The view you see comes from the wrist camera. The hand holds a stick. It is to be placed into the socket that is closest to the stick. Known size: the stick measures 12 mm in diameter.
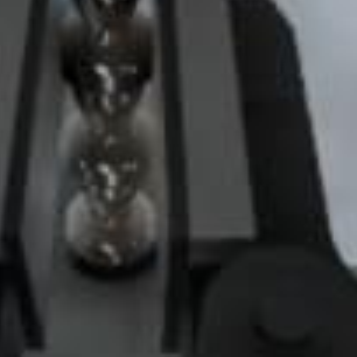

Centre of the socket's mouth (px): (112, 241)
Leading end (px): (111, 236)
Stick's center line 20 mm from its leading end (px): (109, 137)
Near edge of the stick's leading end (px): (112, 270)
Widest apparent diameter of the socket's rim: 102 px
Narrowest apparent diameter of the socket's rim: 79 px
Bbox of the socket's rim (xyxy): [61, 203, 163, 282]
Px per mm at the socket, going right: 7.0
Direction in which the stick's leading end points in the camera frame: [-0.03, 0.81, 0.59]
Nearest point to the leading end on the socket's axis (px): (112, 228)
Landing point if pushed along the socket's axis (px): (112, 249)
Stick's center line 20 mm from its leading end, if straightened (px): (109, 135)

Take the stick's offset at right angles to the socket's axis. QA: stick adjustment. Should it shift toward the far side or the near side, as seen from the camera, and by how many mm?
Far side, 1.5 mm

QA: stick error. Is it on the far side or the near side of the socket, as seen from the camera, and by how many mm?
Near side, 1.5 mm
